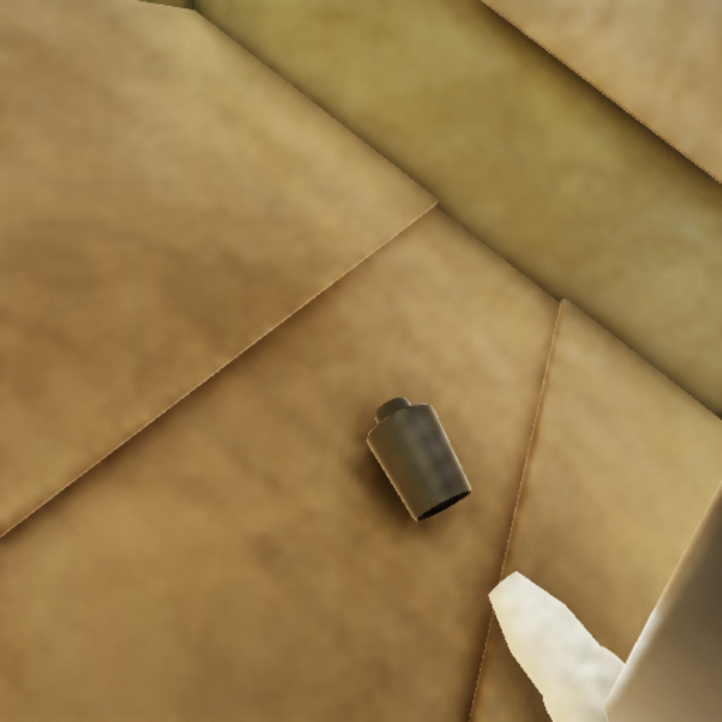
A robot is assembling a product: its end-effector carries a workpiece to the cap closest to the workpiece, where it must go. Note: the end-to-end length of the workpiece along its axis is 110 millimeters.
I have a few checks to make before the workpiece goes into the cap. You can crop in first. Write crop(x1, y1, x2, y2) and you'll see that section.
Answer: crop(310, 322, 710, 722)
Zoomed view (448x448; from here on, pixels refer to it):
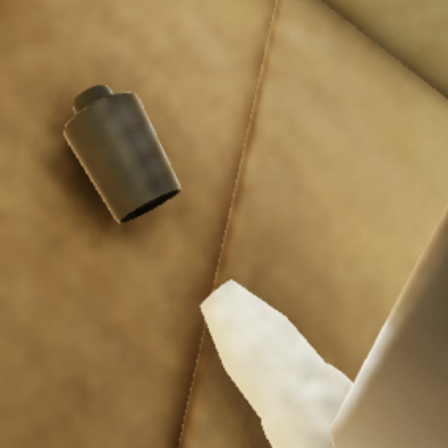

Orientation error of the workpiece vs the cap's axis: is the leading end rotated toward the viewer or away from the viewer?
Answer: Away

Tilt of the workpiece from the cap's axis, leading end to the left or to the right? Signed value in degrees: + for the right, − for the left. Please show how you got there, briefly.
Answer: Leading end at [216, 293]
20 mm back along its center line: [300, 399]
If it were straight, that would be at [280, 408]
The difference has a component of 21.0 px to the right
At about 5.85 px/mm, that's 21.0 / 5.85 = 3.6 mm
Its back end leans asin(3.6 / 20) = 10° that way, so its leading end points to the left
Final answer: -10
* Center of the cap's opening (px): [149, 205]
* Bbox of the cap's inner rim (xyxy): [118, 188, 179, 221]
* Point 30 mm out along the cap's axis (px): [230, 355]
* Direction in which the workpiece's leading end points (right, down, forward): [-0.52, -0.60, 0.60]
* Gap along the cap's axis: 20.0 mm
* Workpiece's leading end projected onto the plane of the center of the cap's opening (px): [162, 197]
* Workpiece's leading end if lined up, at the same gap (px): [201, 301]
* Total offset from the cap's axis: 3.4 mm
